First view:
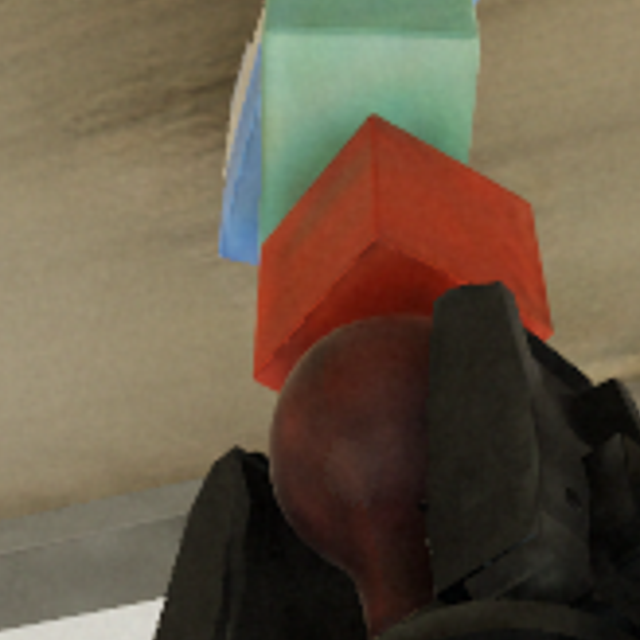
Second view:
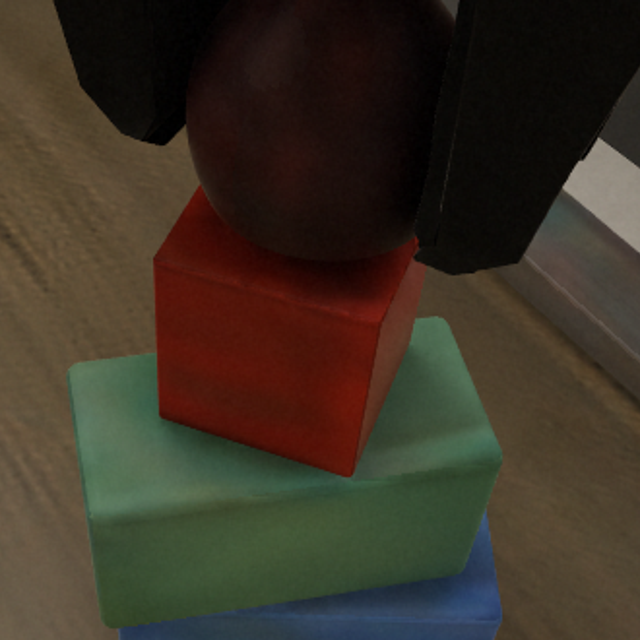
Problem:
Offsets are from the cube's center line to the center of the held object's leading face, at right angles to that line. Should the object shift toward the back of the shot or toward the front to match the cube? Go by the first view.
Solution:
Toward the front

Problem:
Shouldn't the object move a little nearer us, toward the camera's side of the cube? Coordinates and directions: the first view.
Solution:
Yes
